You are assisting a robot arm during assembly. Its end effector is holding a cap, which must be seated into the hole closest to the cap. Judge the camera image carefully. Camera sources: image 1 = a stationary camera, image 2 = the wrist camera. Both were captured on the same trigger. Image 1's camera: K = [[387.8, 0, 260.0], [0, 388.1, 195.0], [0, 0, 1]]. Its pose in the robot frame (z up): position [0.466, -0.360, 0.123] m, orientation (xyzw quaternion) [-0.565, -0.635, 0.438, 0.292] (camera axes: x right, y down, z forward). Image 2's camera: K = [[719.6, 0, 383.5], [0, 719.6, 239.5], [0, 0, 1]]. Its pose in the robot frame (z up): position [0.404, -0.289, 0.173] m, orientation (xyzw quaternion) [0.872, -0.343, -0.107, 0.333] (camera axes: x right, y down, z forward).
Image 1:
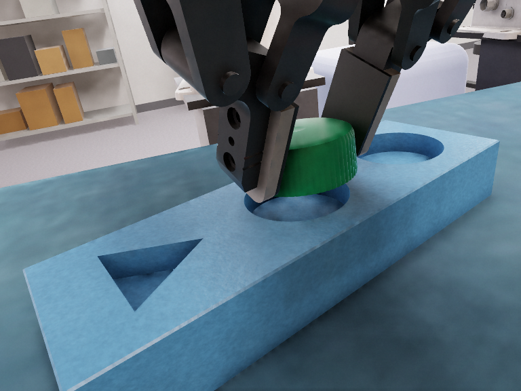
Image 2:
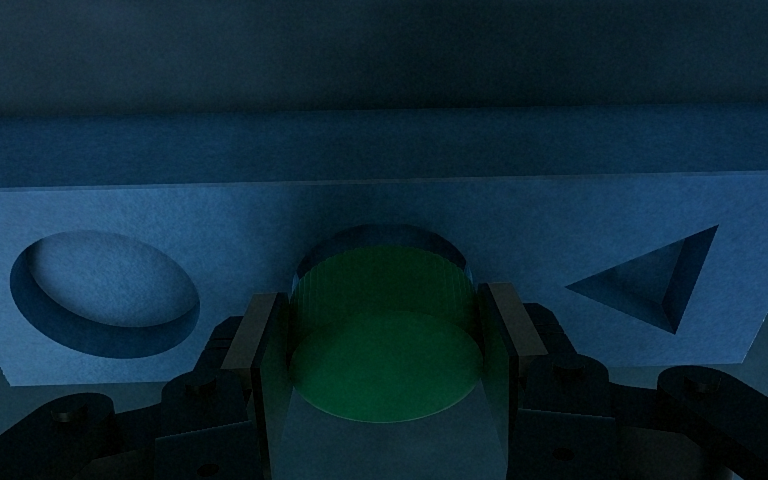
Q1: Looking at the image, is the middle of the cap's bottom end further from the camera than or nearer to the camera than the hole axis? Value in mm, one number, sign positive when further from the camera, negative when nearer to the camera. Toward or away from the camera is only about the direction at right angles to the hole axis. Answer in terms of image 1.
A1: -3.2
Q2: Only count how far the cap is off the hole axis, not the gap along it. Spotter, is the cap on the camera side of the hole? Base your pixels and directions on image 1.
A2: Yes
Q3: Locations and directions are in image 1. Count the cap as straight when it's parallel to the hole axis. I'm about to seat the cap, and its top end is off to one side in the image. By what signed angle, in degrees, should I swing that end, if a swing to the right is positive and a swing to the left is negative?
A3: 2.5°
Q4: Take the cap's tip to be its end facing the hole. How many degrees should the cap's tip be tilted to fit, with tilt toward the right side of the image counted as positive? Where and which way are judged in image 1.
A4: -2.5°
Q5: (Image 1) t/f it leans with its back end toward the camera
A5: false
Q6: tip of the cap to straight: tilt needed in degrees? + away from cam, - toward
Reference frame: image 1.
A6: +3.5°
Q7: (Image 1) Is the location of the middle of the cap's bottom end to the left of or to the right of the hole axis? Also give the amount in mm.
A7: 2.9 mm right
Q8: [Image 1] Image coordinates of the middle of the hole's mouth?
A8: (296, 194)
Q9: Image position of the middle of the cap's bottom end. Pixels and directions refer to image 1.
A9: (301, 174)
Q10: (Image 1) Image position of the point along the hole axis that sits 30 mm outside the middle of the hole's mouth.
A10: (289, 122)
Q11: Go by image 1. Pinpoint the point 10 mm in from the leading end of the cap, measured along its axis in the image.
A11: (298, 149)
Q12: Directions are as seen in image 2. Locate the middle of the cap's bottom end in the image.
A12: (383, 310)
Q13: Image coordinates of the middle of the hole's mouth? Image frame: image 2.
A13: (382, 292)
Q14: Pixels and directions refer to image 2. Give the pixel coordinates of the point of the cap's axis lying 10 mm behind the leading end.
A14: (385, 346)
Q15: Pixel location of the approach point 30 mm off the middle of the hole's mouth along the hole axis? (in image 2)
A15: (388, 395)
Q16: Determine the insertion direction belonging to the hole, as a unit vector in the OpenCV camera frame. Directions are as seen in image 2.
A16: [-0.04, -0.65, 0.76]
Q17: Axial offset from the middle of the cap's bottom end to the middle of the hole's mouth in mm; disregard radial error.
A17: 10.0 mm
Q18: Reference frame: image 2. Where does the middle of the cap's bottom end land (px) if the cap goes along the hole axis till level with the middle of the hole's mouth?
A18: (382, 279)
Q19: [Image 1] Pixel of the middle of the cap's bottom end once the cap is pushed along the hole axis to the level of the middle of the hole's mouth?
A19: (303, 197)
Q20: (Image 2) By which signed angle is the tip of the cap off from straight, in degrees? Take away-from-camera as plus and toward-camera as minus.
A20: -4.3°
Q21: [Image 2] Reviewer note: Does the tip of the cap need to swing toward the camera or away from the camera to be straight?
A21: The tip needs to swing 4.3° away from the camera.
